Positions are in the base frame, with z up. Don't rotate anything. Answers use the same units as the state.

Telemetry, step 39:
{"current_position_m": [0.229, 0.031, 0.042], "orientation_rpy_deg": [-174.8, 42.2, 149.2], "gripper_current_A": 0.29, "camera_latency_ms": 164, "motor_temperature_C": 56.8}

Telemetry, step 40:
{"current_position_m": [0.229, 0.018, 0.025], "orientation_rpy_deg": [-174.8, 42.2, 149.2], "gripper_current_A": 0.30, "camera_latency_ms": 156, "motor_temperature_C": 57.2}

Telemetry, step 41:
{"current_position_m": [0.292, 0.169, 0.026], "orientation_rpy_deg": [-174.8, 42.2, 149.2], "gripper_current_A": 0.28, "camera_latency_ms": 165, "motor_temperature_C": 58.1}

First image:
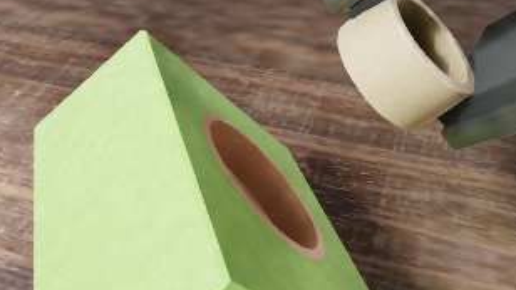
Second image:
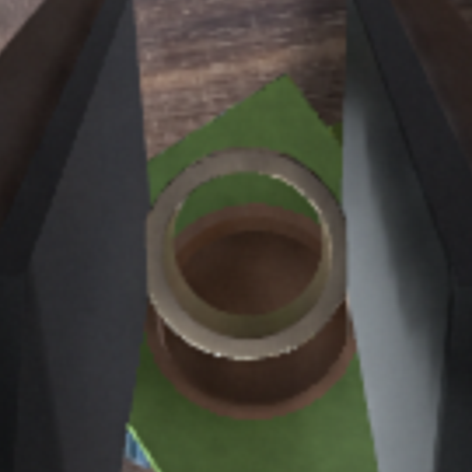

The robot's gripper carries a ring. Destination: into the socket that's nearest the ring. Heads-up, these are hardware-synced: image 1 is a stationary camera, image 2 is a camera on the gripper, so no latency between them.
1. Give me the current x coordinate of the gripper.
0.292

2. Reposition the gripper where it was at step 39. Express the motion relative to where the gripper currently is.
[-0.063, -0.138, 0.016]

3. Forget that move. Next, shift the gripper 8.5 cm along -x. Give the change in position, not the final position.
[-0.085, 0.000, 0.000]
